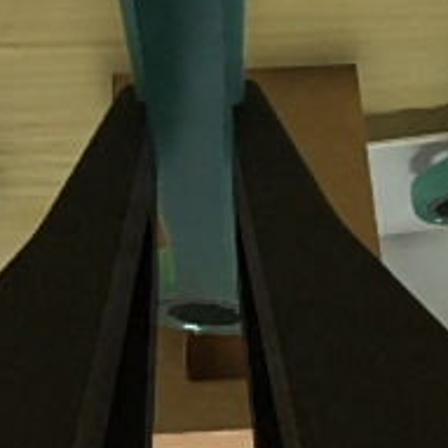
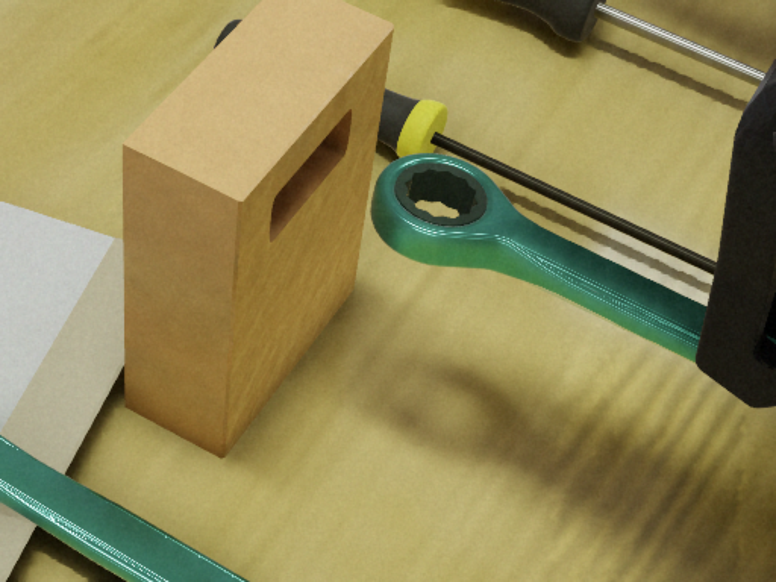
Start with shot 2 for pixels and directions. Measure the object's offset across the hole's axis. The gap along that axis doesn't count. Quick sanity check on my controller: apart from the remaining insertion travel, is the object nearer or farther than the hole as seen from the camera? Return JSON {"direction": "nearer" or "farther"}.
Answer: {"direction": "farther"}

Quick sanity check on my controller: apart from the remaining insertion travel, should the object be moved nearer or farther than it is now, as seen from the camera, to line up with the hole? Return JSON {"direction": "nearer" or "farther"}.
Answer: {"direction": "nearer"}

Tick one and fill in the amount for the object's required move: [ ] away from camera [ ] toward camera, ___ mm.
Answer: Toward camera, 9.4 mm

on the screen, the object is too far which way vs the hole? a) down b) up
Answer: b
